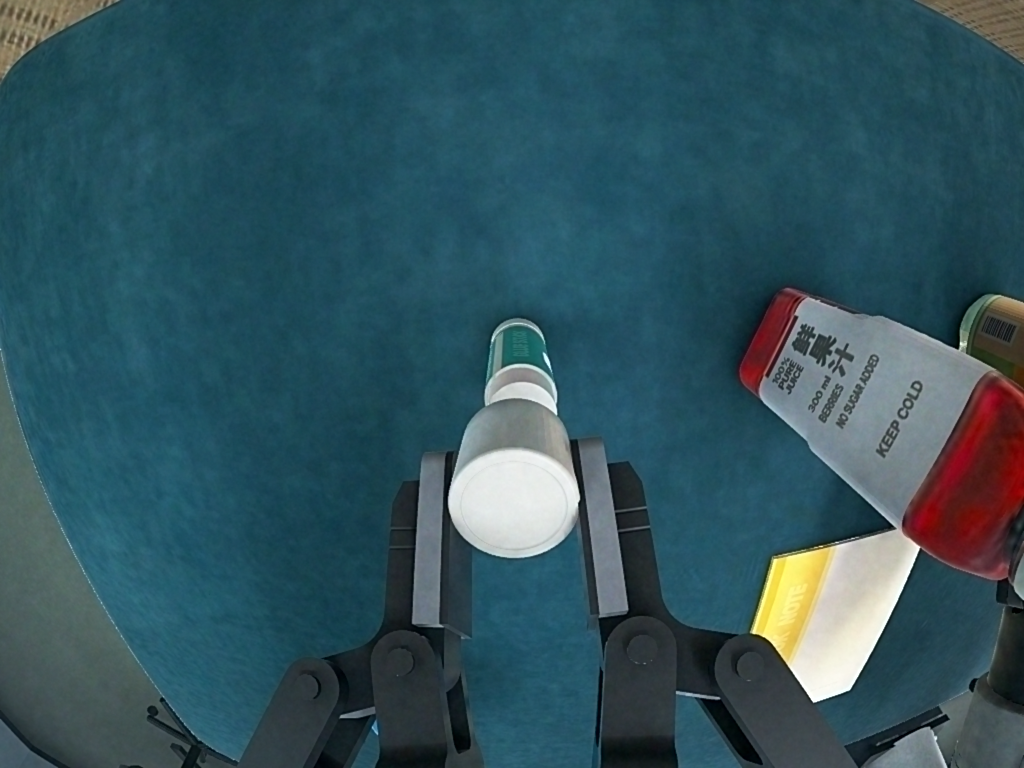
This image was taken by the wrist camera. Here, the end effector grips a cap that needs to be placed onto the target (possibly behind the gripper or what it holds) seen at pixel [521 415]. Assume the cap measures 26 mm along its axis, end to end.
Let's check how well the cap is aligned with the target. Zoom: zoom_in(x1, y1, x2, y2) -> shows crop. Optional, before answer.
zoom_in(380, 290, 640, 550)
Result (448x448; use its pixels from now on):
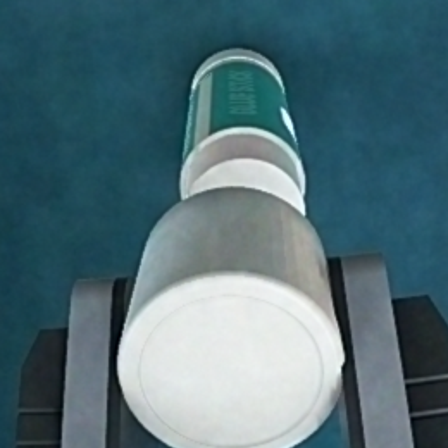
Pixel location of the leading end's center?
(234, 271)
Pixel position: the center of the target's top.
(244, 216)
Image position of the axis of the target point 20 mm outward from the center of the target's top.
(246, 266)
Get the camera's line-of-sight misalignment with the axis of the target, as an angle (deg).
24 degrees
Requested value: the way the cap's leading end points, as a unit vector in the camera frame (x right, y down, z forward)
[0.02, -0.32, 0.95]
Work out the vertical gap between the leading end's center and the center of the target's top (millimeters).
37 mm
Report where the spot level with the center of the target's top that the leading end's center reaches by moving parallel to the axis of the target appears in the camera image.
(232, 176)
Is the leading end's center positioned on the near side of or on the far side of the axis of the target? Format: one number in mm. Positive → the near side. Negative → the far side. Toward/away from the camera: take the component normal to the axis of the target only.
+8
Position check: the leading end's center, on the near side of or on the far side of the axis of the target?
Near side
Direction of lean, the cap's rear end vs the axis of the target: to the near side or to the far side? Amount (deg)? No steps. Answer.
Near side, 1 degree
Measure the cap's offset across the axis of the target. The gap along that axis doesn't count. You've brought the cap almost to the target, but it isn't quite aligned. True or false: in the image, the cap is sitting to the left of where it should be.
True
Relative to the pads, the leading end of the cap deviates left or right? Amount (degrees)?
Left, 1 degree
